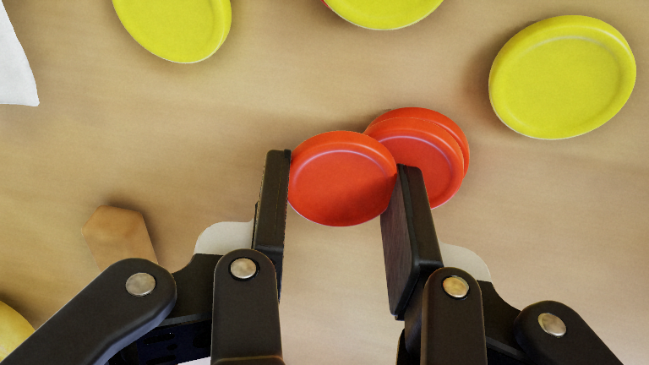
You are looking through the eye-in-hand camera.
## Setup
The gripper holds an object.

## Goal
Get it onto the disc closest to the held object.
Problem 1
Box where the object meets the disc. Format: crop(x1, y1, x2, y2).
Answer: crop(230, 0, 570, 340)
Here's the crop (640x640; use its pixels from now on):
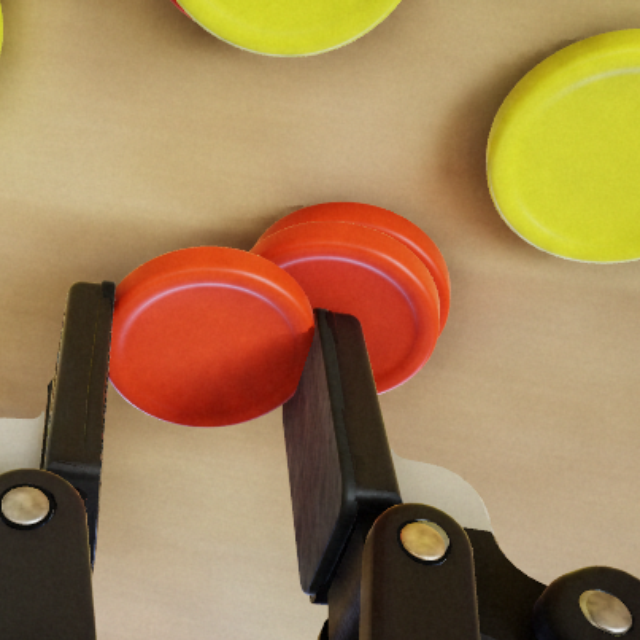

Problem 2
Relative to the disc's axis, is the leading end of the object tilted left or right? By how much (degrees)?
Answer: Left, 12.4°

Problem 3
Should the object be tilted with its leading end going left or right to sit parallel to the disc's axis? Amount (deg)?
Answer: Right, 12.4°

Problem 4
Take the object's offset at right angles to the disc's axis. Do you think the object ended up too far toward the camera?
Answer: No

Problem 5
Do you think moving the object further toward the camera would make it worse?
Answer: No

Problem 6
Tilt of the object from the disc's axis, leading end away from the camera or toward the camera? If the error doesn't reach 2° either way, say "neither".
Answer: Away

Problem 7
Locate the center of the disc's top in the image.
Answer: [328, 328]

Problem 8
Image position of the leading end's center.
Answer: [207, 330]

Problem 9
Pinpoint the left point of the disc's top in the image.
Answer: [224, 303]

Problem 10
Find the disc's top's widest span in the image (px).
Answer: 215 px

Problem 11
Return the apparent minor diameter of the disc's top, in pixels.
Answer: 160 px

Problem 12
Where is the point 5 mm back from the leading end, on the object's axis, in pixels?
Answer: [207, 352]

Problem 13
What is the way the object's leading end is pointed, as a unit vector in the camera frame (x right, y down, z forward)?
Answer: [0.01, -0.66, 0.75]

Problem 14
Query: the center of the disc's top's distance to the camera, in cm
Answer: 13.9 cm

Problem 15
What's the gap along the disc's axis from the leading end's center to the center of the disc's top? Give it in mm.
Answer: 4.2 mm

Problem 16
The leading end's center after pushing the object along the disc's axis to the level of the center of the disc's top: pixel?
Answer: [212, 312]

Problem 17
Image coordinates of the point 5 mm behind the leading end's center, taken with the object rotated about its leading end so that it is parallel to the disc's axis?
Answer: [200, 352]

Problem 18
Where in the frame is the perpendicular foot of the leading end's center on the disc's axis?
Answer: [325, 346]
